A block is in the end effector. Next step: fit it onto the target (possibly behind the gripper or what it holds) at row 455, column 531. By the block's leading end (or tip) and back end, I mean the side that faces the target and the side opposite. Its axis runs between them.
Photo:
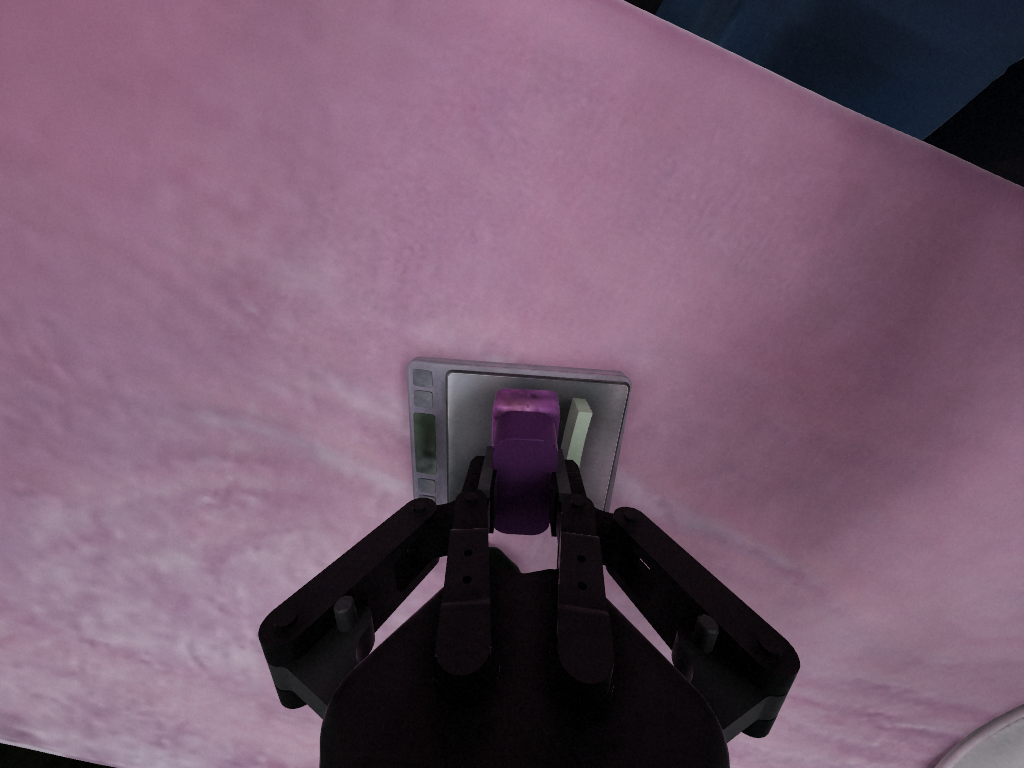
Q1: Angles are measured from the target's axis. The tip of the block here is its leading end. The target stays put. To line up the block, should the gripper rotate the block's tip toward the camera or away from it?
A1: Rotate the tip 9° away from the camera.
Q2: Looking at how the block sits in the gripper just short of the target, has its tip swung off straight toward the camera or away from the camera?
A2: Its tip has swung 9° toward the camera.
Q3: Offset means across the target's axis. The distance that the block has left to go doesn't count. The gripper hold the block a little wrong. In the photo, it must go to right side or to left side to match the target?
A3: Right side
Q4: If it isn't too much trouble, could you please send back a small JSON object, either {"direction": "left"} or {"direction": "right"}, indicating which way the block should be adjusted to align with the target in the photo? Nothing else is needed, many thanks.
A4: {"direction": "right"}
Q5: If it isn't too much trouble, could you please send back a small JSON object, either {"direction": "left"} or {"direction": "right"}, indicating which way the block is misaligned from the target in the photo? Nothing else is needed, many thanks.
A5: {"direction": "left"}
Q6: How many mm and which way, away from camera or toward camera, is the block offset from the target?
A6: 17 mm toward the camera.
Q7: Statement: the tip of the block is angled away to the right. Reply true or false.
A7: true
